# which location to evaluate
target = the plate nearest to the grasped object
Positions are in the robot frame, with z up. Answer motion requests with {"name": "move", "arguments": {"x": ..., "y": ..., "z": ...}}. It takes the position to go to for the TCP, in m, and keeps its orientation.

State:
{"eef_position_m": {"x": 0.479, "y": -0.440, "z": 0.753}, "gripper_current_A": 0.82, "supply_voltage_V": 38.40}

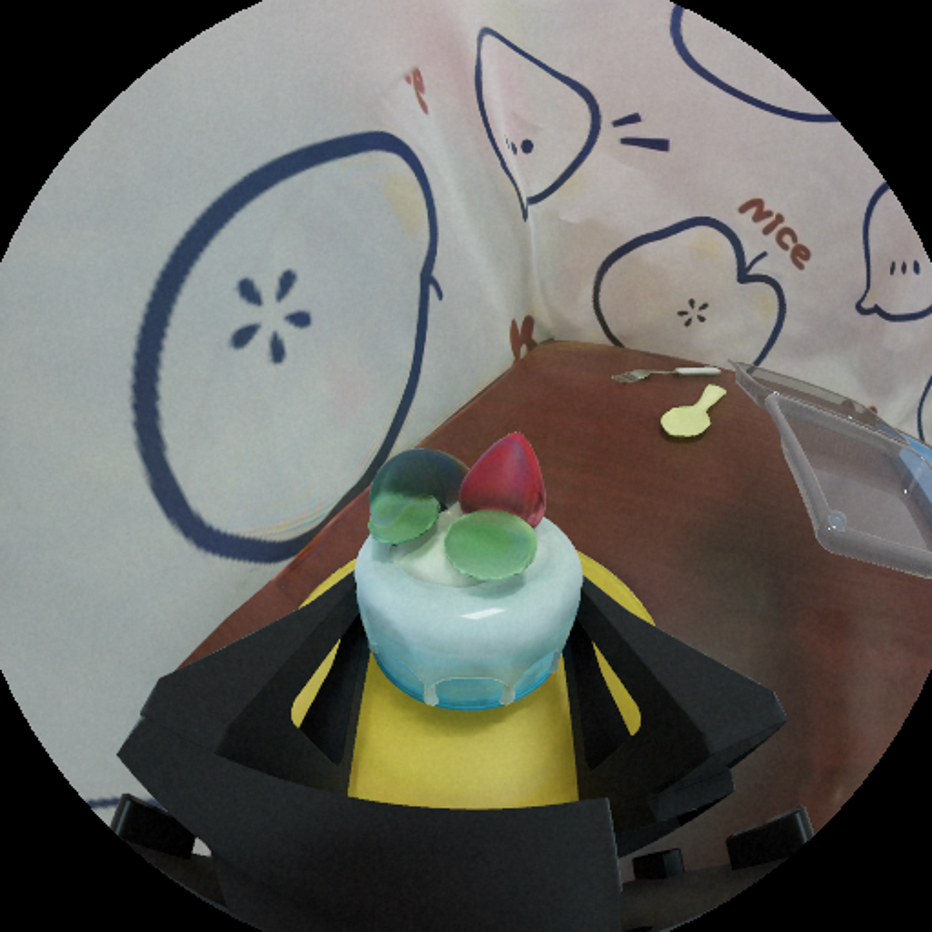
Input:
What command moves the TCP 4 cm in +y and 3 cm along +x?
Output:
{"name": "move", "arguments": {"x": 0.509, "y": -0.400, "z": 0.753}}

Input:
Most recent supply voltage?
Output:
38.40 V
